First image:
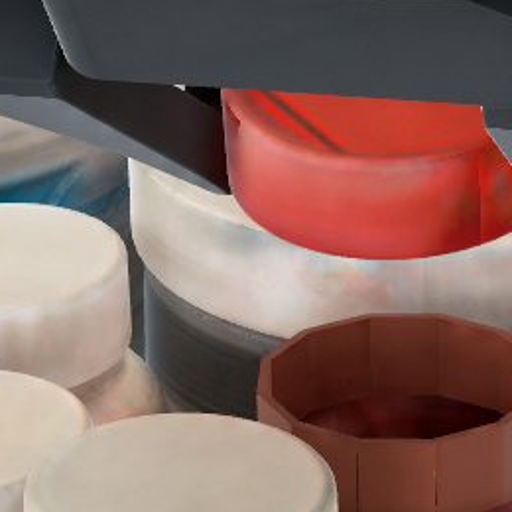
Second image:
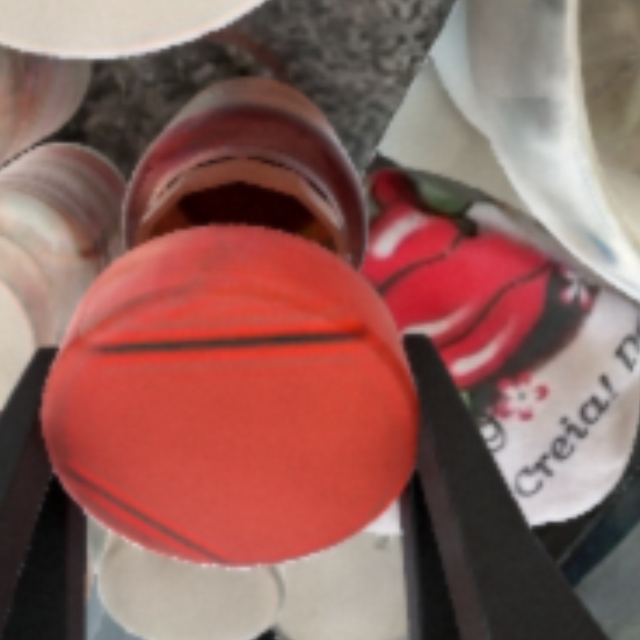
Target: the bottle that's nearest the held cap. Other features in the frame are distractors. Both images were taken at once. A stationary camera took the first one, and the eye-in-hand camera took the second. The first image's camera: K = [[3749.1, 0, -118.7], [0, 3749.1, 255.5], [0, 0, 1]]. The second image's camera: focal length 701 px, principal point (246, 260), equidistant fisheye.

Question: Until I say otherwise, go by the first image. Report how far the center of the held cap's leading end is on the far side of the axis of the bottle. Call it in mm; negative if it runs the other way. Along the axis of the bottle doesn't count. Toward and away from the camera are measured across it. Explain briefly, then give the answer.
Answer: The first image: leading end at (398, 171), bottle at (400, 376)
The second image: leading end at (233, 375), bottle at (238, 284)
Let g be the gap along the axis, d the offset away from the first image's camera, and s the offset to the right in the first image
s ≈ 0.2 mm
In the first image it looks 28.3 mm out along the axis: 0.89 g + 0.46 d = 28.3
In the second image it looks 12.7 mm out along the axis: 0.38 g - 0.86 d - 0.34 s = 12.7
Solving: g = 32.1 mm, d = -0.6 mm
=> -0.6

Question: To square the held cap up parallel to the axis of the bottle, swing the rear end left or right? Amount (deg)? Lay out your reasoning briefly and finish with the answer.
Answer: Leading end at (398, 171)
10 mm back along its center line: (394, 109)
If it were straight, that would be at (396, 104)
The difference has a component of 2.3 px left
At about 7.37 px/mm, that's 2.3 / 7.37 = 0.3 mm
Its rear end leans asin(0.3 / 10) = 2° that way, so its leading end points right
=> 2 degrees right

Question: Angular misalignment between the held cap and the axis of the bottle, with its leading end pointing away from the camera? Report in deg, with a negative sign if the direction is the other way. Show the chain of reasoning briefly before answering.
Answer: If it were straight, the held cap would be seen about 66° from end-on
It's seen about 58° from end-on
Its rear end leans 66 - 58 = 8° towards the camera, so its leading end points away from the camera
=> 8

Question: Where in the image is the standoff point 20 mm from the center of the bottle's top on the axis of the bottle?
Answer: (398, 249)

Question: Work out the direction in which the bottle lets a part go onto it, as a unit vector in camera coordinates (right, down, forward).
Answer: [0.08, 0.90, 0.43]

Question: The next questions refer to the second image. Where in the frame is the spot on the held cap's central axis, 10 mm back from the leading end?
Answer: (231, 423)

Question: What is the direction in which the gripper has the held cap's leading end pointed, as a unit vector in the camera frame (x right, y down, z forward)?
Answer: [0.02, -0.47, 0.88]

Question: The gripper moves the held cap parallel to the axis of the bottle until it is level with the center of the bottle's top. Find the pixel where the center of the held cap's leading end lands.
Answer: (240, 287)

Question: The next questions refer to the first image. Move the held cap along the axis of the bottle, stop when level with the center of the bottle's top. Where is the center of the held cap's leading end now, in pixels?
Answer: (401, 378)
